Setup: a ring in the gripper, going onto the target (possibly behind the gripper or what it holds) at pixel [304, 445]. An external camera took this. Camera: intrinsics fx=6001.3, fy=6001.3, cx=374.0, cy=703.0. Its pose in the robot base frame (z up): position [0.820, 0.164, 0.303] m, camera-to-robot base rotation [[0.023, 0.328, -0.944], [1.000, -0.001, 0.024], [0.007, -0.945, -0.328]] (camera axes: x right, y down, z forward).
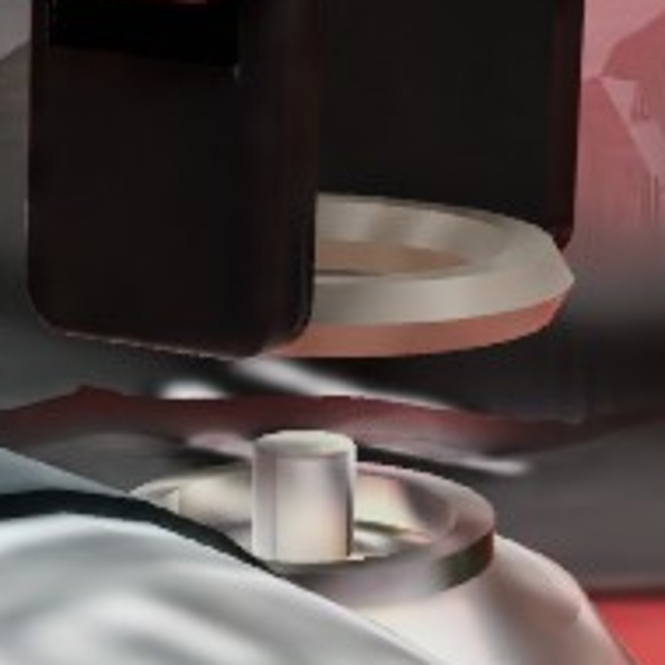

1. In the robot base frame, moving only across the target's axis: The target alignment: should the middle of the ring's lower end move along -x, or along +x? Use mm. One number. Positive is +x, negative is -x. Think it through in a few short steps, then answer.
Move right ≈ -0.1 mm, along [0.01, 1.00, 0.00]
Move to the far side ≈ -0.4 mm, along [-1.00, 0.01, 0.00]
x: -0.1 × 0.01 + -0.4 × -1.0 = 0.4 mm
So: 0.4
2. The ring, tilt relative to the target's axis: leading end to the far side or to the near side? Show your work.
If it were straight, the ring would be seen about 75° from end-on
It's seen about 79° from end-on
Its top leans 79 - 75 = 4° to the far side, so its leading end points to the near side
So: near side
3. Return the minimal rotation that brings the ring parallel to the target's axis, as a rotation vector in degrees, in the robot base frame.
[1, 4, 0]
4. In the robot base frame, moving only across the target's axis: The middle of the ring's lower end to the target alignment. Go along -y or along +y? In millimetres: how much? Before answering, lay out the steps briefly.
Move right ≈ -0.1 mm, along [0.01, 1.00, 0.00]
Move to the far side ≈ -0.4 mm, along [-1.00, 0.01, 0.00]
y: -0.1 × 1.0 + -0.4 × 0.01 = -0.1 mm
So: -y, 0.1 mm
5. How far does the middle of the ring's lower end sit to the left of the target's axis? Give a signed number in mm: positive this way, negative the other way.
-0.1
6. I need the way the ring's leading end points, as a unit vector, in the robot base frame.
[0.07, -0.02, -1.00]
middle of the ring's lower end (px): [306, 307]
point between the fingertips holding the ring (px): [311, 307]
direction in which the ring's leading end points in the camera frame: [-0.02, 0.97, 0.26]
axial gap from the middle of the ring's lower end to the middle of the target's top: 11.1 mm
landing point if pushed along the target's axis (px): [305, 444]
